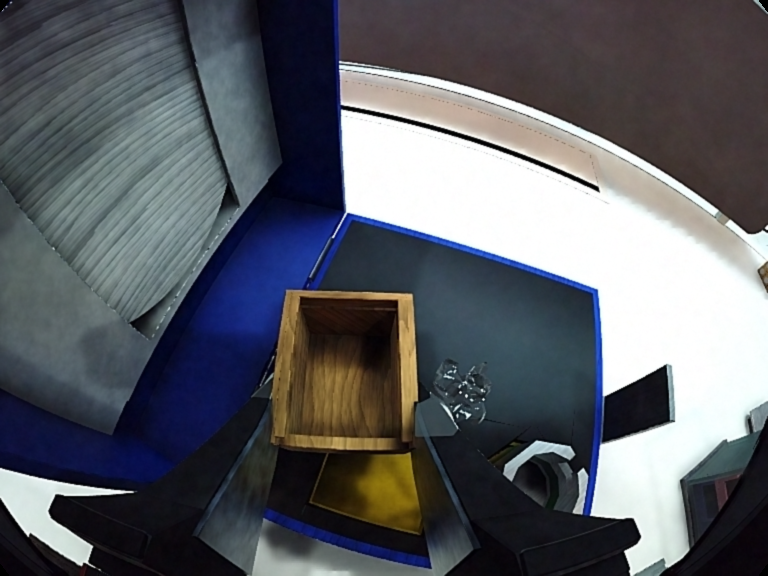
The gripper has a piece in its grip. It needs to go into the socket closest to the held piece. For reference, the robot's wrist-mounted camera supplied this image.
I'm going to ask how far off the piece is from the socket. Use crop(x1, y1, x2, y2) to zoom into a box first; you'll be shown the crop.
crop(100, 150, 520, 570)
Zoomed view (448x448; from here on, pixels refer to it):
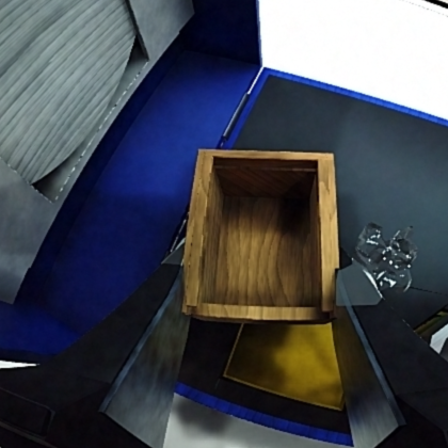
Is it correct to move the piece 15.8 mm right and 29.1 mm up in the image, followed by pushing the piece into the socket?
No. That move goes the wrong way. Roll the piece 17 degrees clockwise, as seen from its back end. Move the piece 15.8 mm right and 29.1 mm down in the image. Then guide it straight in.
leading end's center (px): [264, 255]
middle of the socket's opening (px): [303, 331]
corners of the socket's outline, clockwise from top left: [266, 247], [380, 280], [344, 414], [219, 377]
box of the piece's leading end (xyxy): [201, 190, 325, 324]
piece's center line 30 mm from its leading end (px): [262, 231]
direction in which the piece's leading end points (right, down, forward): [-0.07, 0.53, 0.85]
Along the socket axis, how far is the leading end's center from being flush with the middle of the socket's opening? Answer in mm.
Can't tell exactly when looking along the axis: probably 0 to 11 mm. A look from the side would settle it.
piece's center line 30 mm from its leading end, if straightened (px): [262, 231]
